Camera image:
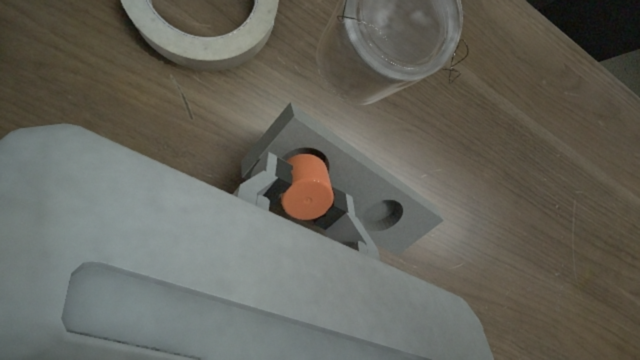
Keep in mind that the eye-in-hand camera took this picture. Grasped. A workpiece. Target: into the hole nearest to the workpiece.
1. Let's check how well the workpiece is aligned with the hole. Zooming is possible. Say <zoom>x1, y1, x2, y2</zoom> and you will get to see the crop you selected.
<zoom>250, 130, 350, 230</zoom>
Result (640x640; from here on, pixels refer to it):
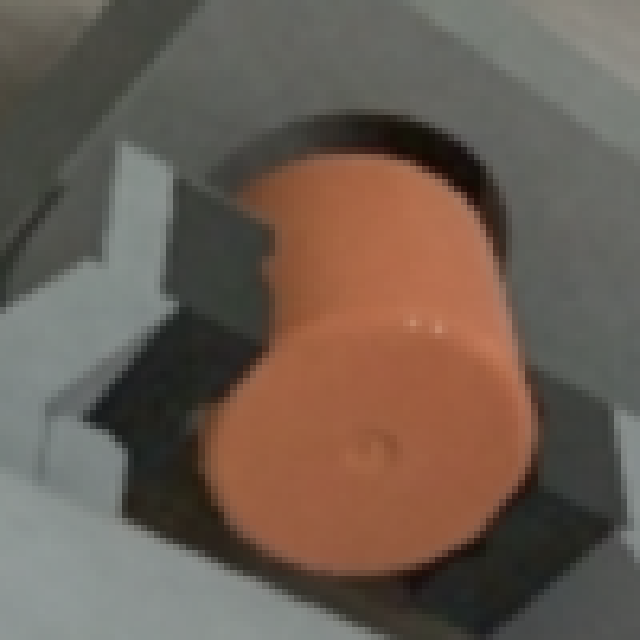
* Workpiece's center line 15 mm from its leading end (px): (360, 384)
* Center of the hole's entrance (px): (341, 257)
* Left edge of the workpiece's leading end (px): (197, 316)
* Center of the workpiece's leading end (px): (344, 283)
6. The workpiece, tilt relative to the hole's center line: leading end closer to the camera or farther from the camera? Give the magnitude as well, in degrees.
5° farther
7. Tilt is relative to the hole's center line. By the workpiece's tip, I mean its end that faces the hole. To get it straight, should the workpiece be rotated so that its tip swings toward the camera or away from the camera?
Toward the camera
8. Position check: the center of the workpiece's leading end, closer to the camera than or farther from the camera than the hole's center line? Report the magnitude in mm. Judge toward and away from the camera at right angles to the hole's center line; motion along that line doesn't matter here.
0.2 mm closer
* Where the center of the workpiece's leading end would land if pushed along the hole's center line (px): (337, 255)
